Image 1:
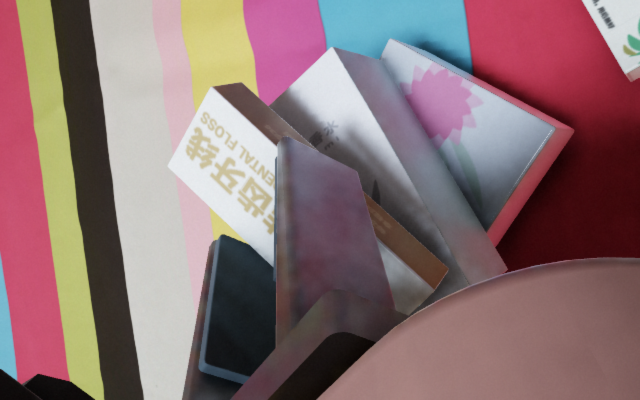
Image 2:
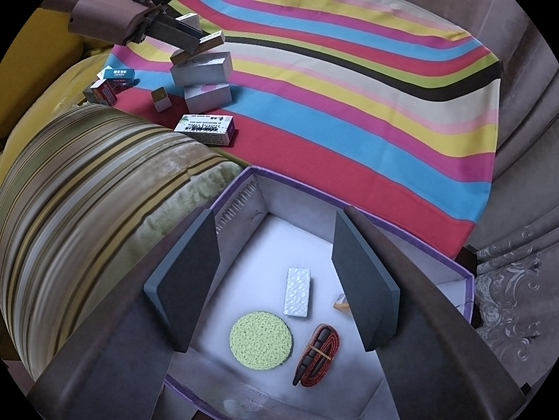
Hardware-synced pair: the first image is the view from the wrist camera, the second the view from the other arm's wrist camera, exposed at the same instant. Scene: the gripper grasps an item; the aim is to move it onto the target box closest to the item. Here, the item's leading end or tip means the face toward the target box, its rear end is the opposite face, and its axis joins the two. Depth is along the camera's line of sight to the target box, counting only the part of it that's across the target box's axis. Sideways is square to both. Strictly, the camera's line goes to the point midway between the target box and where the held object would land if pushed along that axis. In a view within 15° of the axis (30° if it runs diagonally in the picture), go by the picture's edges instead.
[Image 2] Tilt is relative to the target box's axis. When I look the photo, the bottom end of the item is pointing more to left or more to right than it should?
right
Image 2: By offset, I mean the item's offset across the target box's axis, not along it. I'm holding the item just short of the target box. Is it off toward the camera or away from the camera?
It's off away from the camera.
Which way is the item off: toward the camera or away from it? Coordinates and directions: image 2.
Away from the camera, 4 mm.
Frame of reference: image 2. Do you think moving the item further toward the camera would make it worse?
No
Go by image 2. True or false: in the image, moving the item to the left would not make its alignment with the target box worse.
True
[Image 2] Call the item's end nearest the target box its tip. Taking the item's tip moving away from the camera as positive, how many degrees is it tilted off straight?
-6.0°
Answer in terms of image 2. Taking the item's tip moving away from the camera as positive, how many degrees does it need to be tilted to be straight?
6.0°
